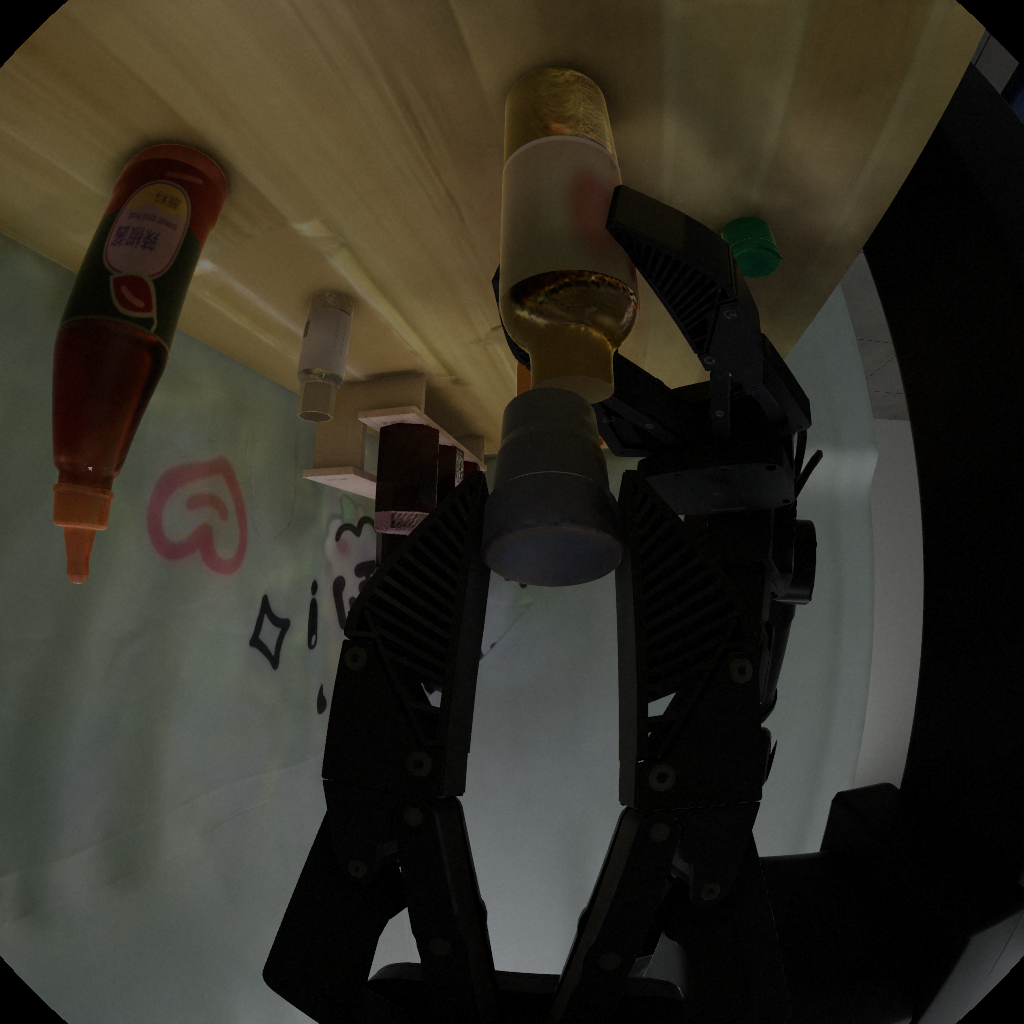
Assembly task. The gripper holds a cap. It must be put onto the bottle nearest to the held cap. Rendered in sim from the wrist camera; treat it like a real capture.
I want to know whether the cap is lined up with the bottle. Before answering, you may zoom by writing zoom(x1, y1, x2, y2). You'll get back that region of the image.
zoom(450, 300, 730, 580)
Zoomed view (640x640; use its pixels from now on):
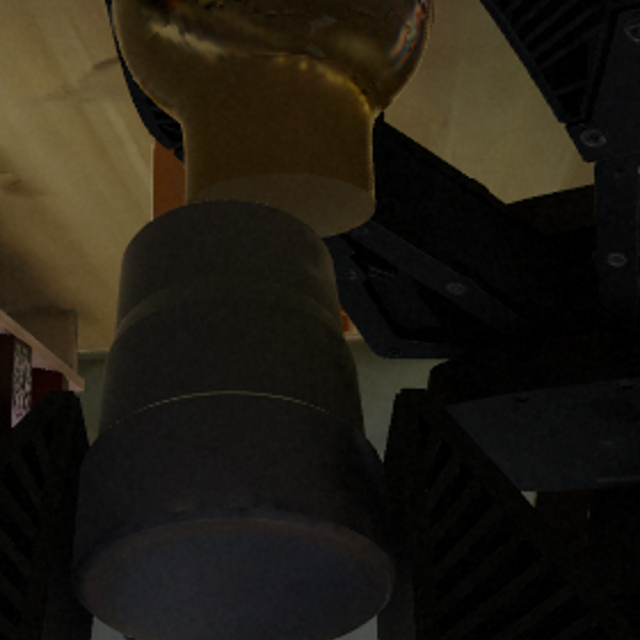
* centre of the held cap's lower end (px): (227, 274)
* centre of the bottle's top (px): (280, 210)
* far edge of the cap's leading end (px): (231, 342)
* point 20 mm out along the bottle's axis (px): (283, 357)
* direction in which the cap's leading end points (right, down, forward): [0.04, -0.85, 0.53]
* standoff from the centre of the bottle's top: 10 mm
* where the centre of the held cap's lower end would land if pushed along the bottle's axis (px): (226, 198)
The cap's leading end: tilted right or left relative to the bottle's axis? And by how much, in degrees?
1° left
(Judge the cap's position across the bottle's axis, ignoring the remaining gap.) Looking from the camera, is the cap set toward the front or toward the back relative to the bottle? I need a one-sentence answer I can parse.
It is set toward the front.
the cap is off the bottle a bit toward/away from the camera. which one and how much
toward, 4 mm
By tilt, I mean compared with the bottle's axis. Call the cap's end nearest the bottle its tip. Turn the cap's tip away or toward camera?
toward
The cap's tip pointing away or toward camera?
away
